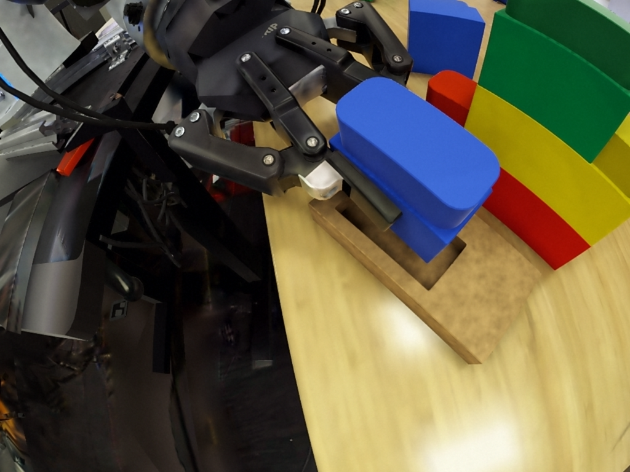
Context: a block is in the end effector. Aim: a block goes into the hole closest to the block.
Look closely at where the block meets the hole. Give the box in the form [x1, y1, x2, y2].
[220, 30, 550, 360]
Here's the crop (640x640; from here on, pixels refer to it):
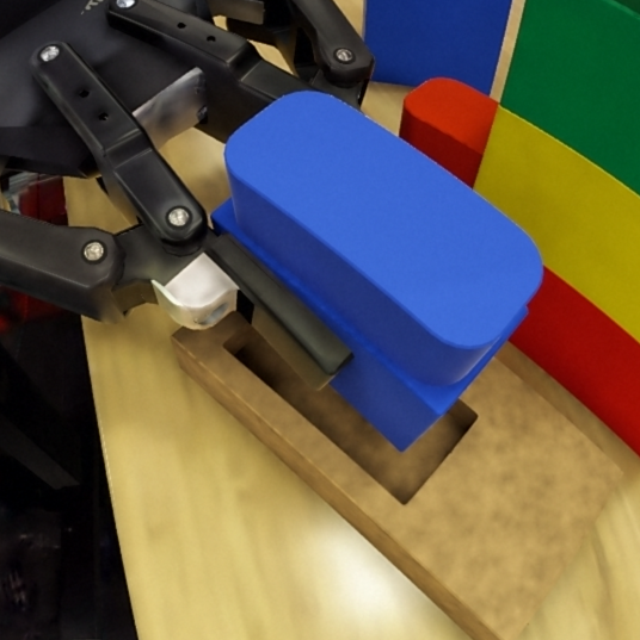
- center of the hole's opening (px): [350, 379]
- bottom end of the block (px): [352, 328]
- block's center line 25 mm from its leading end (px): [363, 285]
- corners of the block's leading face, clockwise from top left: [227, 292], [305, 223], [477, 369], [401, 454]
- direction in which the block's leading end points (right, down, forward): [0.19, 0.27, 0.95]
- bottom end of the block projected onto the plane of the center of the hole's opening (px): [350, 341]
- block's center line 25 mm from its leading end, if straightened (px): [364, 270]
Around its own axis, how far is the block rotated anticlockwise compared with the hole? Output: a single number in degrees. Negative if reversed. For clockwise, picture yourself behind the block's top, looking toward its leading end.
-1.5
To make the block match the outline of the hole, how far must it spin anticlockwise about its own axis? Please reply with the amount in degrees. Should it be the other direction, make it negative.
1.5
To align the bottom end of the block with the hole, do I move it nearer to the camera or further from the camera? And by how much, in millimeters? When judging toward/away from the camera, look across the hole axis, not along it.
12 mm nearer
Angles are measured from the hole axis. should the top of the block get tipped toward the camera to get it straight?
no
